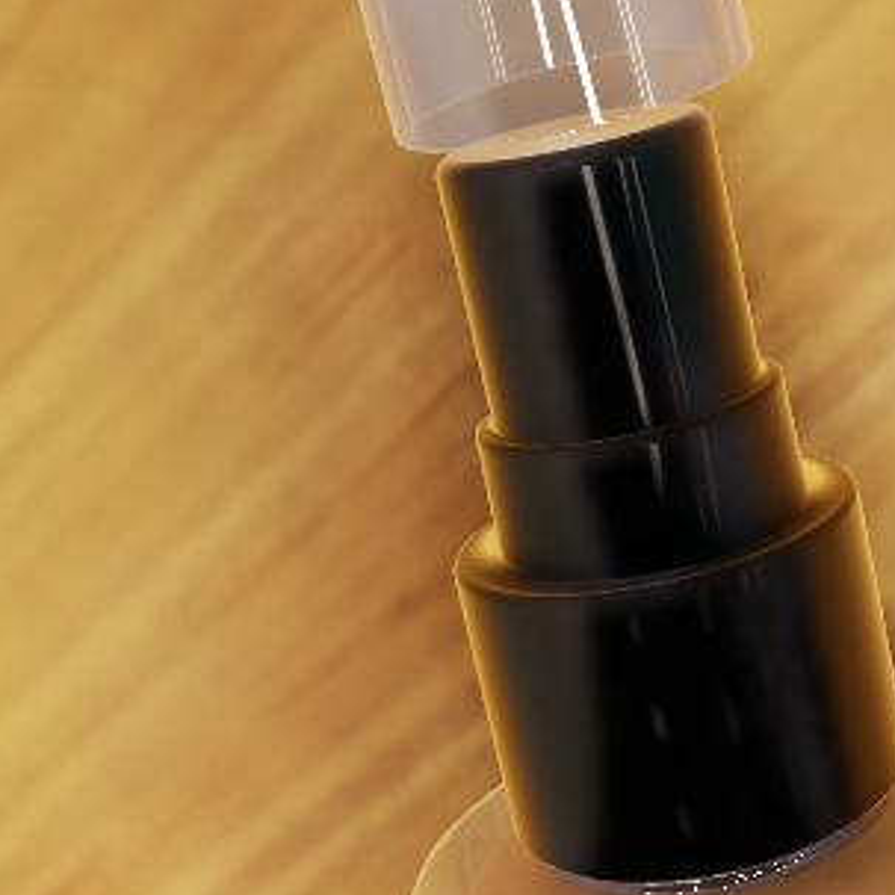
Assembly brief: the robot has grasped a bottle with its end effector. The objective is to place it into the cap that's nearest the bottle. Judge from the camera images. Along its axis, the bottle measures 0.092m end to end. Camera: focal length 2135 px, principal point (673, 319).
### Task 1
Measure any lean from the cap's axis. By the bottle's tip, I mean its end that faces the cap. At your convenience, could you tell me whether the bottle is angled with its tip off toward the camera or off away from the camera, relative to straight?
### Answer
Away
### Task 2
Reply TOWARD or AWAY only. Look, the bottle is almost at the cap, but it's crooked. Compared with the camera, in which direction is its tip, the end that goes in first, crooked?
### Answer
AWAY
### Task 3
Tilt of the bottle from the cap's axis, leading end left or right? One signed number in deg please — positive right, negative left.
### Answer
+2
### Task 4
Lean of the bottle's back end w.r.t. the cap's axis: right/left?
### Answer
left
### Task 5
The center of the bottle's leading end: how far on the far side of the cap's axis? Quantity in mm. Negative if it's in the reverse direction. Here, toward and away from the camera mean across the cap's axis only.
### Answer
-2
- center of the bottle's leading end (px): (570, 131)
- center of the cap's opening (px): (574, 94)
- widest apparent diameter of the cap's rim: 333 px
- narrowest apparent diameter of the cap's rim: 64 px
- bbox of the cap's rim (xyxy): [412, 46, 735, 147]
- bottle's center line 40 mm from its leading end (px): (719, 822)
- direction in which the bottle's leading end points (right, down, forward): [-0.20, -0.96, -0.22]
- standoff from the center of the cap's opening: 1 mm
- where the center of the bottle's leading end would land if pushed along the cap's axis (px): (563, 104)
